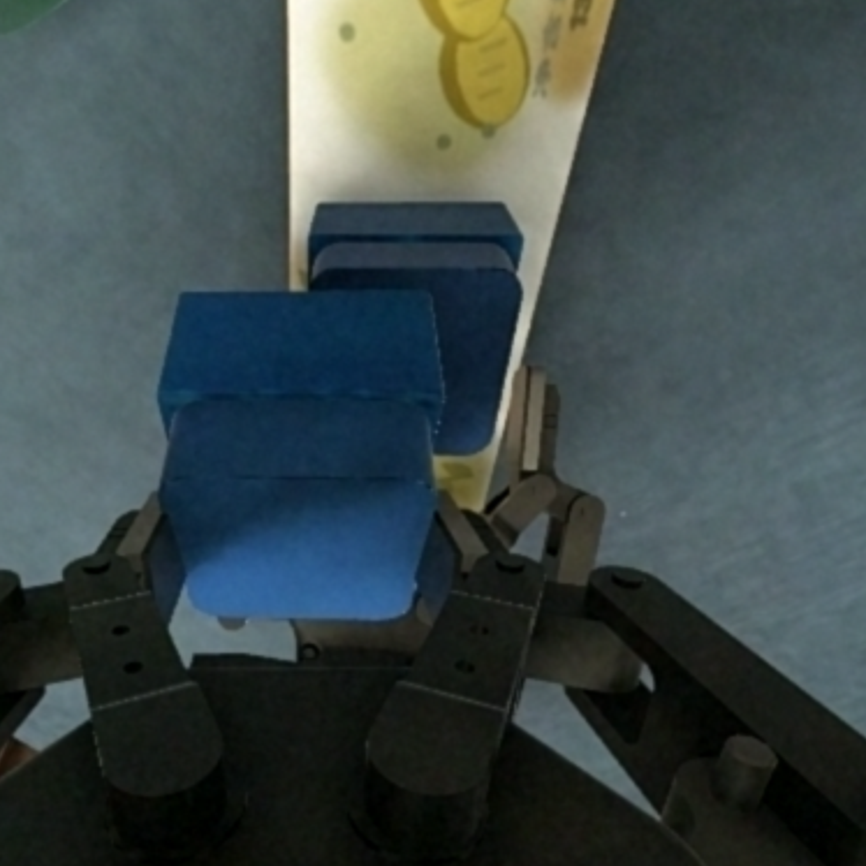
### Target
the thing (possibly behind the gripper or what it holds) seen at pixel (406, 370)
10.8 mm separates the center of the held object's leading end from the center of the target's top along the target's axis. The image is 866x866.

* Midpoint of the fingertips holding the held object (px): (300, 529)
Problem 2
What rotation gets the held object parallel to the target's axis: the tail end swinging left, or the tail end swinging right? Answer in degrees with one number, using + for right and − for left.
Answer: -3.7
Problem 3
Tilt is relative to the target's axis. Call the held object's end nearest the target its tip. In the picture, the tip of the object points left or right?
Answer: left
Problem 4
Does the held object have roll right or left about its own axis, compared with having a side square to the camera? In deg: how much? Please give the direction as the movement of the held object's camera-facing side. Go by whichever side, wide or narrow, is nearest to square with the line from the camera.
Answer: 2.2° left
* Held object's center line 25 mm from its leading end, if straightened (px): (296, 434)
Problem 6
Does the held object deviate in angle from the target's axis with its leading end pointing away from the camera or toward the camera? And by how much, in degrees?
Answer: 14.2° toward
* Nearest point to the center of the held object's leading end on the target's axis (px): (407, 387)
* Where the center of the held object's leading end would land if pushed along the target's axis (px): (308, 373)
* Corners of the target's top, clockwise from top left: (305, 265), (530, 267), (490, 458), (308, 451)
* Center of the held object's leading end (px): (304, 389)
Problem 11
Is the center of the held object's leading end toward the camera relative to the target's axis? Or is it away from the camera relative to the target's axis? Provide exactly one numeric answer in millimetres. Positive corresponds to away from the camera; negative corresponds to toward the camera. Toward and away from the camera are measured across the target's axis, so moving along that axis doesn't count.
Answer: 2.1
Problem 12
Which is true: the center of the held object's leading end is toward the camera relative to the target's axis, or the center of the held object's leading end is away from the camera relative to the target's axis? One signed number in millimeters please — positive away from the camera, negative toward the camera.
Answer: 2.1
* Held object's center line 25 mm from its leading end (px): (302, 453)
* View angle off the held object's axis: 41.4°
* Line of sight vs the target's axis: 25.6°
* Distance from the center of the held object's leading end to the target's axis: 29.4 mm
